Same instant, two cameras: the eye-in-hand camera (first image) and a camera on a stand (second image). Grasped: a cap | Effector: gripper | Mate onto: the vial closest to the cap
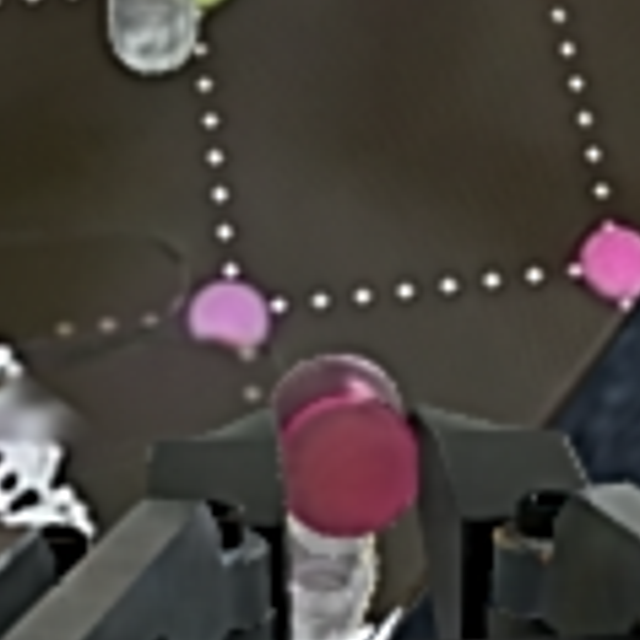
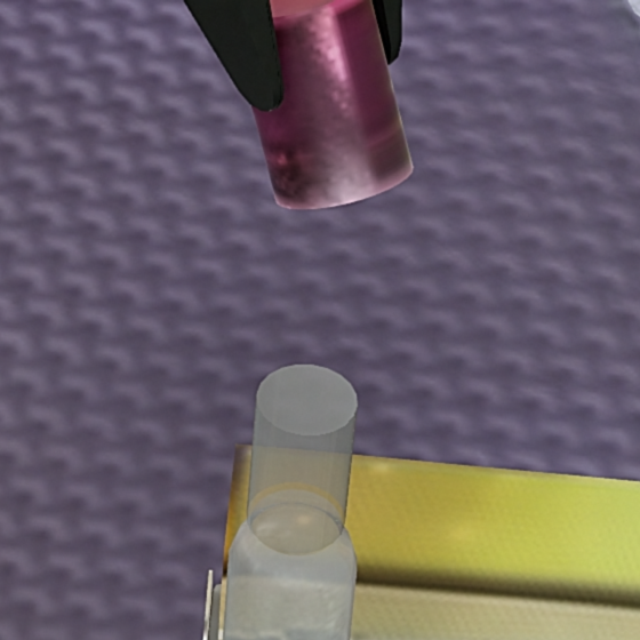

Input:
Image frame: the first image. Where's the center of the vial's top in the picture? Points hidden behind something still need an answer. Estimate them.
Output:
(332, 513)
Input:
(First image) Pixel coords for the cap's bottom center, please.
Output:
(335, 422)
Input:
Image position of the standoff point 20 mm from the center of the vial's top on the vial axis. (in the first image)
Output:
(342, 469)
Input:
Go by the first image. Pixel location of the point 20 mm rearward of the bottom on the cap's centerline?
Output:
(345, 461)
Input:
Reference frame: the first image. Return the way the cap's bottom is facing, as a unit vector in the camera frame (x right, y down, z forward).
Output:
[0.00, -0.09, 1.00]
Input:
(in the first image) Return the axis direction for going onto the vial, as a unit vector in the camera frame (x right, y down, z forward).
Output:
[0.00, 0.45, 0.89]
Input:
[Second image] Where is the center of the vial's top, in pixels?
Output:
(307, 399)
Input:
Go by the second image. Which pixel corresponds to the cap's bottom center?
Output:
(344, 184)
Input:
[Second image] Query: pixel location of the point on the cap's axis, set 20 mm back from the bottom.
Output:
(304, 25)
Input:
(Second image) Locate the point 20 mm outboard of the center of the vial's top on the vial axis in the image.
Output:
(318, 282)
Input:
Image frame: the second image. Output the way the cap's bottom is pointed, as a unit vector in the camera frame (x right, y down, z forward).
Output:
[0.24, 0.92, 0.31]
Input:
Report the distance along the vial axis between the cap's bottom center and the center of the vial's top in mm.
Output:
36 mm
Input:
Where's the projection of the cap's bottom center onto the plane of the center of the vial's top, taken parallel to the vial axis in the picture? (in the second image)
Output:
(323, 398)
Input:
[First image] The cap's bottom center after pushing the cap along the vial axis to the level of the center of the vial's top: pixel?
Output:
(319, 507)
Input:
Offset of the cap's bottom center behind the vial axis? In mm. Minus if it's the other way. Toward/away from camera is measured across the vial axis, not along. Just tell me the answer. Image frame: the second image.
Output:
0
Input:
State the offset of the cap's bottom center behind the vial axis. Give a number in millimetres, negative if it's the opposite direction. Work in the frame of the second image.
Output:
0
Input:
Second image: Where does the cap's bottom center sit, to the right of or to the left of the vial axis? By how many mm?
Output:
Right, 2 mm
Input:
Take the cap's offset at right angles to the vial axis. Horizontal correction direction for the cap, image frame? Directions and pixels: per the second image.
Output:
left
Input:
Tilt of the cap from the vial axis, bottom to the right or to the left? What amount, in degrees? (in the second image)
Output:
Right, 19°
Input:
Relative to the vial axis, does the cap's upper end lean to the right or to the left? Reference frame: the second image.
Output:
Left
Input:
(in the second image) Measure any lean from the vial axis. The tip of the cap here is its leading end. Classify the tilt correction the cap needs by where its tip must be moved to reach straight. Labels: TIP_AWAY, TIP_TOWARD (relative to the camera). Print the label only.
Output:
TIP_AWAY
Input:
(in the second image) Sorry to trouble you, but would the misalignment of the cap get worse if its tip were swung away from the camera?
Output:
No
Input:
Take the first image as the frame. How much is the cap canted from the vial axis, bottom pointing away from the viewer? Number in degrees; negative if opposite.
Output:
31
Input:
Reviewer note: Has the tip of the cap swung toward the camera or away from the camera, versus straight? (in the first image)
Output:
The tip has swung 31° away from the camera.
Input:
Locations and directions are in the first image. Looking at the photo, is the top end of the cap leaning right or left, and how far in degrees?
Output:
Right, 6°
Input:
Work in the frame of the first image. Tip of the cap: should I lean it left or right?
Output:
Right.
